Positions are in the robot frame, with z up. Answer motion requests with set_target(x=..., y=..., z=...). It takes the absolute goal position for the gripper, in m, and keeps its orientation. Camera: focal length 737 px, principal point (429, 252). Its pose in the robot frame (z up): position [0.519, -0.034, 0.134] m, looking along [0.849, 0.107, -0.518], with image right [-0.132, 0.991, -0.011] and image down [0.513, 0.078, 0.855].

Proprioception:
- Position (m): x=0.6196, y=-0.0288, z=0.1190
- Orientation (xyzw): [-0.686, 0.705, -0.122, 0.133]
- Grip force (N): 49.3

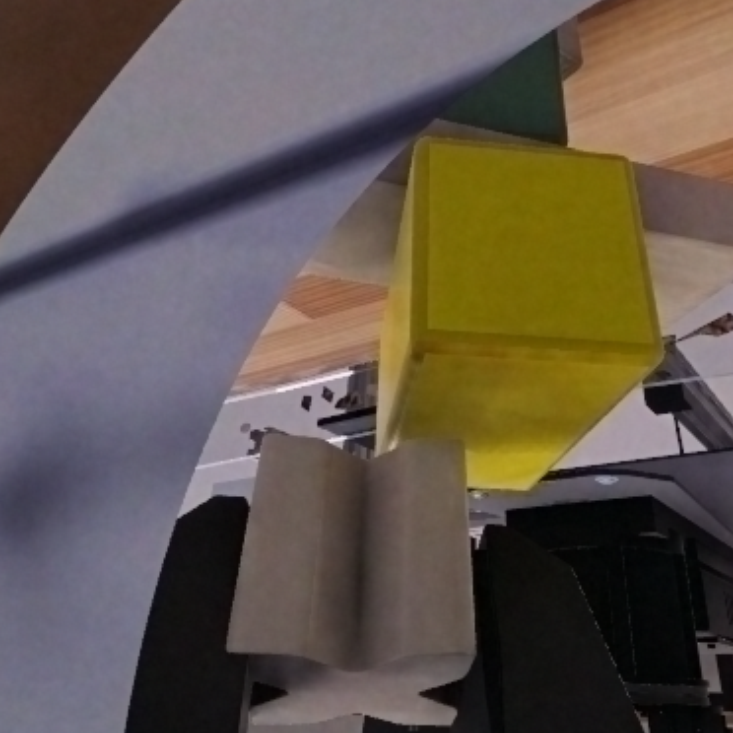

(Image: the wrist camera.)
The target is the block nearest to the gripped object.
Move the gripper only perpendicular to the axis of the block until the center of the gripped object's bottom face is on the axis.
set_target(x=0.6210, y=-0.0119, z=0.1190)
